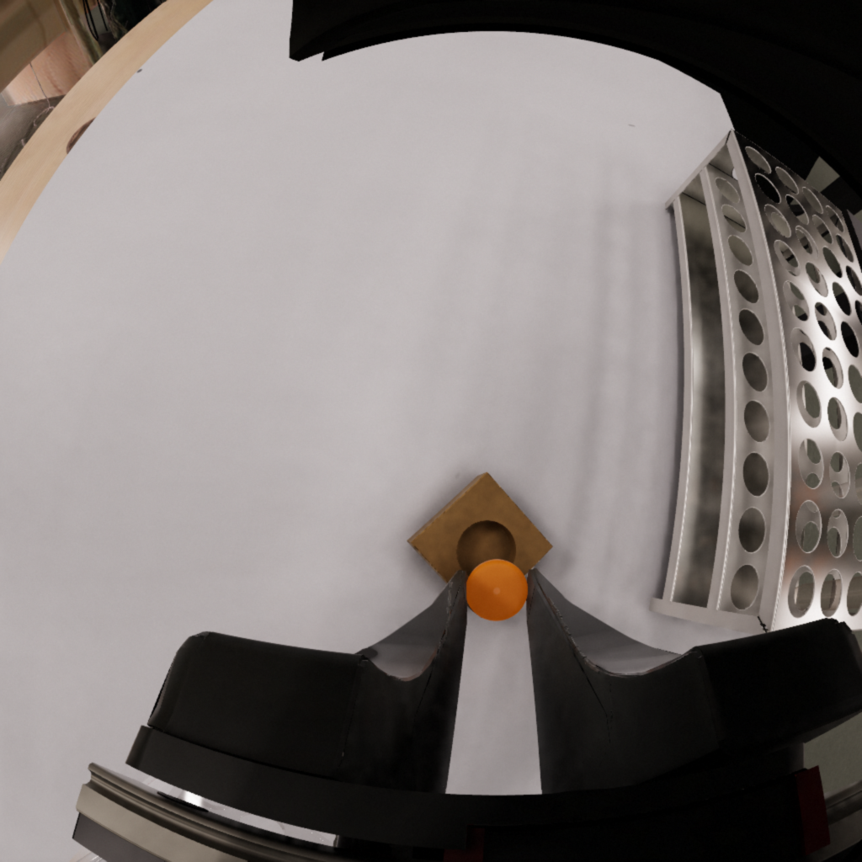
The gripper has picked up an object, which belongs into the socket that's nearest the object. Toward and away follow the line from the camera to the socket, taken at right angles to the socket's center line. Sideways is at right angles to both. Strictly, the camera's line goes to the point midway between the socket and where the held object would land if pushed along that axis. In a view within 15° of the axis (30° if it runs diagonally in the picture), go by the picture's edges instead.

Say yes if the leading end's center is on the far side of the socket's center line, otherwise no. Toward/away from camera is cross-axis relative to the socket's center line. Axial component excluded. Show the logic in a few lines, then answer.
Leading end at x=496, y=588, socket at x=486, y=551
Gap along the axis ≈ 8.7 mm
Pushed straight in, it lands at x=489, y=585
Its miss has a component of 14.1 px to the far side
Scale that way ≈ 2.56 px/mm
Offset = 14.1 / 2.56 = 5.5 mm
So: Yes
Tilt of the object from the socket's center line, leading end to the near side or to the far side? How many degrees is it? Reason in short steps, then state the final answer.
Leading end at x=496, y=588
10 mm back along its center line: x=496, y=590
If it were straight, that would be at x=505, y=592
The difference has a component of 8.1 px to the near side
At about 2.82 px/mm, that's 8.1 / 2.82 = 2.9 mm
Its tail end leans asin(2.9 / 10) = 17° that way, so its leading end points to the far side
So: 17 degrees to the far side
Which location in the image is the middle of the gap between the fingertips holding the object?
x=496, y=565
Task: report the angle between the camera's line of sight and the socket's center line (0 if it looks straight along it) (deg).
16
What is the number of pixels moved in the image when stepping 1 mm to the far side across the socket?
2.6
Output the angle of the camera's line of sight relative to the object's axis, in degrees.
5
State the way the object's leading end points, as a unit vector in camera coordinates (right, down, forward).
[0.13, 0.27, 0.95]
